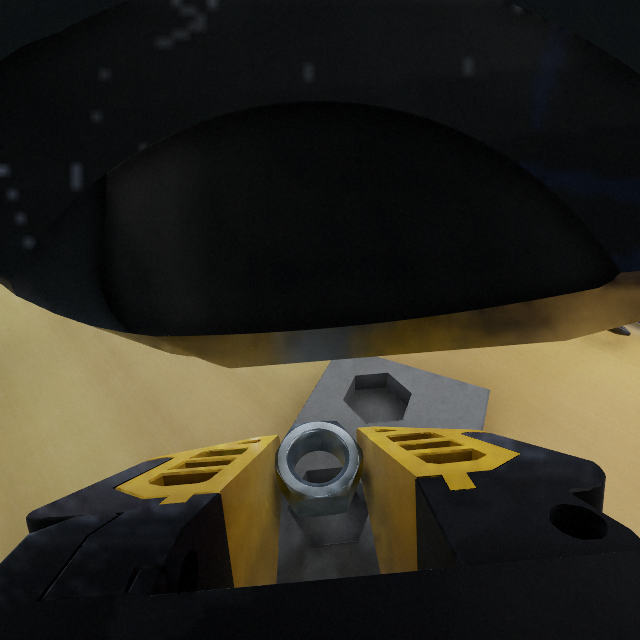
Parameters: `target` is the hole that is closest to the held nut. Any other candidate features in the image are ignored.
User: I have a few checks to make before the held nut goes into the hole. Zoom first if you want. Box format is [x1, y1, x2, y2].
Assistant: [220, 390, 420, 590]
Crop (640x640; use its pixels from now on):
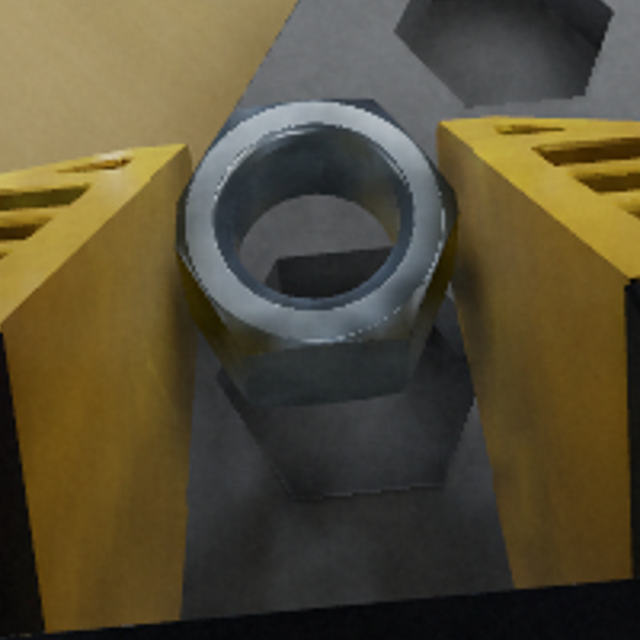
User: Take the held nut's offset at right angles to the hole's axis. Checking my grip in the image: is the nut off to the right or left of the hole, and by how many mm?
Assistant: Left, 3 mm
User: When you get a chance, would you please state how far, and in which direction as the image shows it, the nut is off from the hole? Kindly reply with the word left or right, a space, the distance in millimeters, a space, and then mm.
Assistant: left 3 mm
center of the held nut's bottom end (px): (317, 277)
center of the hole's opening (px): (354, 363)
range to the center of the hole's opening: 13.8 cm
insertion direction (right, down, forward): [0.04, 0.76, 0.65]
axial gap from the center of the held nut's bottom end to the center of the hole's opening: 18 mm
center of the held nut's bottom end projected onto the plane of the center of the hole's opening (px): (324, 366)
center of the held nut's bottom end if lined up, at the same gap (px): (350, 274)
